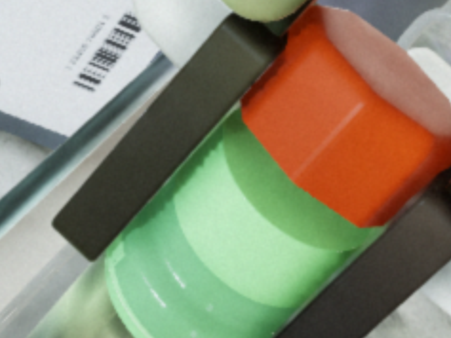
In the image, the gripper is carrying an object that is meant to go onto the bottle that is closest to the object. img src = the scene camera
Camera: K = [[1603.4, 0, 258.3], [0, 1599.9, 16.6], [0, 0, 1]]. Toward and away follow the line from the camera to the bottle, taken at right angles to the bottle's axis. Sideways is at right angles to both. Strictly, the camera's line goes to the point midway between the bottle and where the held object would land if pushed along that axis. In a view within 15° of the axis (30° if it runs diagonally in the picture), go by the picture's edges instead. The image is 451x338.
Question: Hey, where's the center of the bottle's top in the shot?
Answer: (300, 174)
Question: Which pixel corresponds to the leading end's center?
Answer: (316, 152)
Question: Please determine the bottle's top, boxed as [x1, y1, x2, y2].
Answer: [221, 100, 376, 252]
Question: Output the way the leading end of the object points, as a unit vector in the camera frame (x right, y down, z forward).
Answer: [-0.63, 0.72, 0.30]
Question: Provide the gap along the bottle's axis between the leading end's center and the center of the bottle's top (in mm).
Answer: 3.6
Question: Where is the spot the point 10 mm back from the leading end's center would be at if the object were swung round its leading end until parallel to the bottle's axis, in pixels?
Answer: (365, 99)
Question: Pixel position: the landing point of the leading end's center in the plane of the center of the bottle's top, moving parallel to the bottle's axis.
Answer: (299, 171)
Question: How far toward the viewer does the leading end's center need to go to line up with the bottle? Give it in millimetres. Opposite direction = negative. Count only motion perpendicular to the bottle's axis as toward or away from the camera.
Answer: 0.2
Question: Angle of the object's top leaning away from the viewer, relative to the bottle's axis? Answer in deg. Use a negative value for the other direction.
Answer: 15
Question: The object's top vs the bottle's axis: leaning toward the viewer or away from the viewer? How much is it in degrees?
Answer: 15° away
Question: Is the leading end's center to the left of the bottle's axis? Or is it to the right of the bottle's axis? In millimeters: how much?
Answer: 0.4 mm left
